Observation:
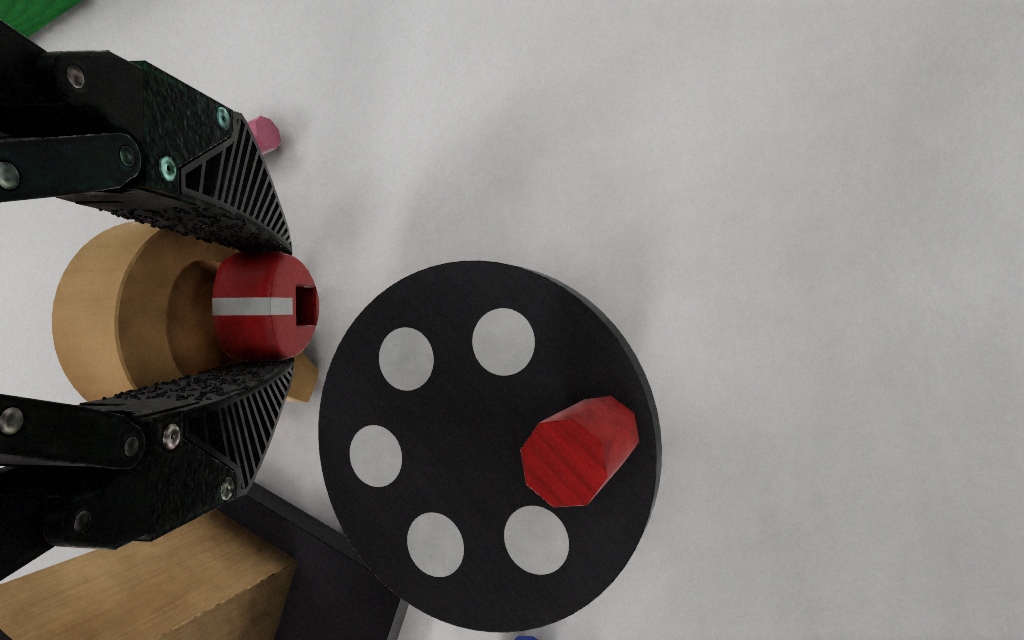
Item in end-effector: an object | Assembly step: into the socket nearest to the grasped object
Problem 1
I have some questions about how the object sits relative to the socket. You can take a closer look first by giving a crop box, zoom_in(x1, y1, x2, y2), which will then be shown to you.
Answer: zoom_in(90, 180, 380, 470)
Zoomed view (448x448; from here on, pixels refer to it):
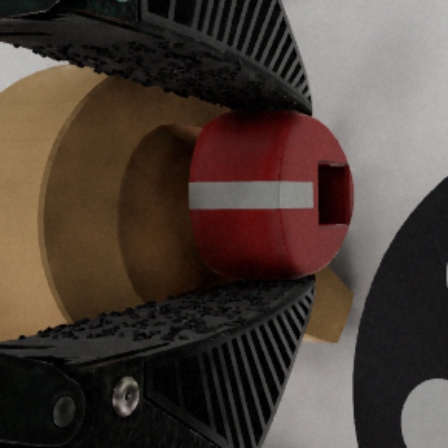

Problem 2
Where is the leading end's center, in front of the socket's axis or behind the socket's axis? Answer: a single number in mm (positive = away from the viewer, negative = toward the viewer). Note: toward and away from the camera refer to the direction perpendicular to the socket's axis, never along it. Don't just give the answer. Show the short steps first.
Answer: Leading end at [232, 195], socket at [196, 219]
Gap along the axis ≈ 6.4 mm
Pushed straight in, it lands at [208, 195]
Its miss has a component of 11.6 px away from the viewer
Scale that way ≈ 4.01 px/mm
Offset = 11.6 / 4.01 = 2.9 mm
Answer: 2.9

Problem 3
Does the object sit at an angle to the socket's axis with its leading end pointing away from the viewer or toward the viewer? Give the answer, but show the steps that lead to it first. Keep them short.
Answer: If it were straight, the object would be seen about 45° from end-on
It's seen about 58° from end-on
Its rear end leans 58 - 45 = 13° away from the viewer, so its leading end points toward the viewer
Answer: Toward

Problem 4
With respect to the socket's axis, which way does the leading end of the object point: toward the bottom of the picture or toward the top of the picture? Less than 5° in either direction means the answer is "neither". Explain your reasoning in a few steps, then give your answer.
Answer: Leading end at [232, 195]
10 mm back along its center line: [279, 195]
If it were straight, that would be at [271, 195]
The difference has a component of 0.5 px toward the top of the picture
At about 5.05 px/mm, that's 0.5 / 5.05 = 0.1 mm
Its rear end leans asin(0.1 / 10) = 1° that way, so its leading end points toward the bottom of the picture
Answer: neither

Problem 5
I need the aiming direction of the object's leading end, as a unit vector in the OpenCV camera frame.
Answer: [-0.99, 0.00, 0.14]

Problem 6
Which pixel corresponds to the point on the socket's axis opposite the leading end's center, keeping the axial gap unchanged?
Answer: [221, 219]
